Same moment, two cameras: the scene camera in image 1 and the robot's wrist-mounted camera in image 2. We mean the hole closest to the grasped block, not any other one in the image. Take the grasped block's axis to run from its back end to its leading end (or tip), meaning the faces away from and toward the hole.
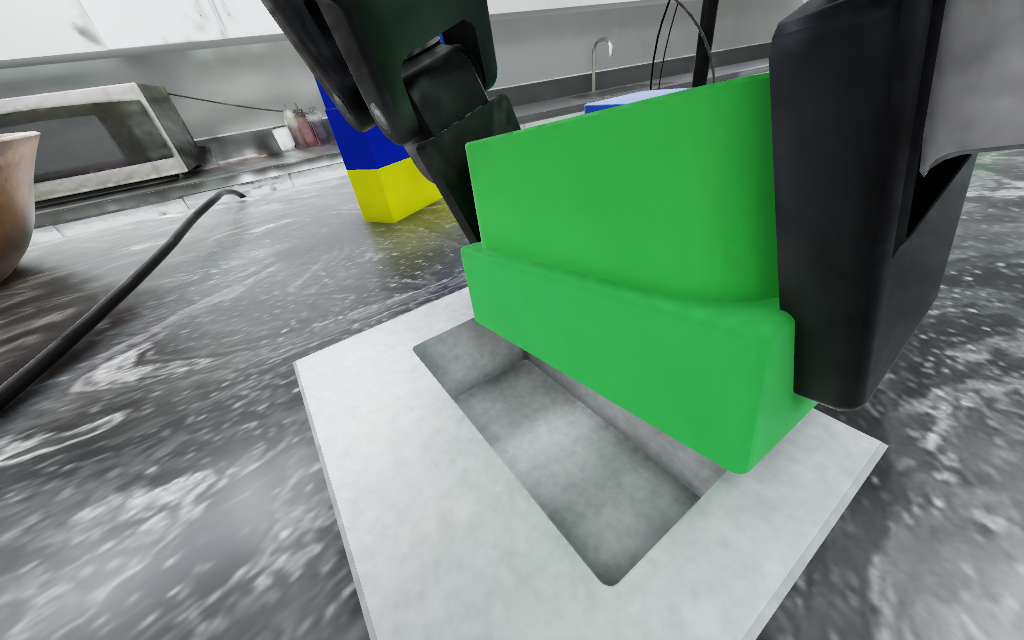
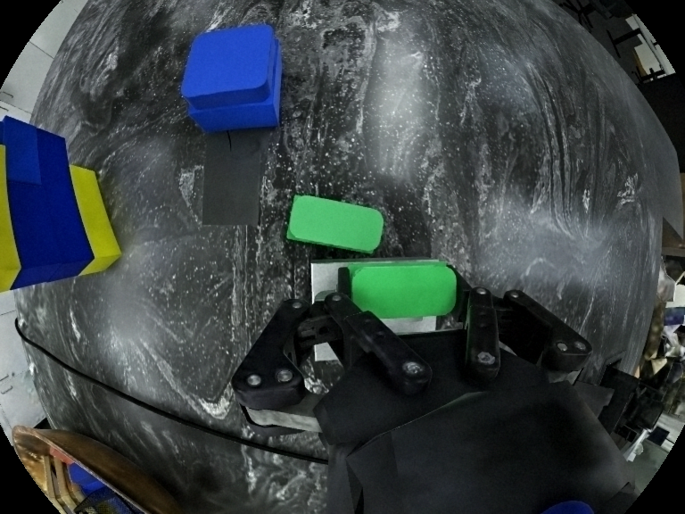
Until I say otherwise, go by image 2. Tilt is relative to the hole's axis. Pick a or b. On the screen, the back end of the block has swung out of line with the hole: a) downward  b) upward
b
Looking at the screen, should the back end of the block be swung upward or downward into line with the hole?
downward
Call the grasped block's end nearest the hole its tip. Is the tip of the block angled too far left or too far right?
Too far right
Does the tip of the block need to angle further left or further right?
Further left
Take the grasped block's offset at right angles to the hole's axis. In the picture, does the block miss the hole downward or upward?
It misses upward in the picture.
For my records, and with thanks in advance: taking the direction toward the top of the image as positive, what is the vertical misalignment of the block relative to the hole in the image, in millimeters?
+14.4 mm
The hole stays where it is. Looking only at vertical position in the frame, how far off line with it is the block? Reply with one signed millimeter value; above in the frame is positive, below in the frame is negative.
+14.4 mm
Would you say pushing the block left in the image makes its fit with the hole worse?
No
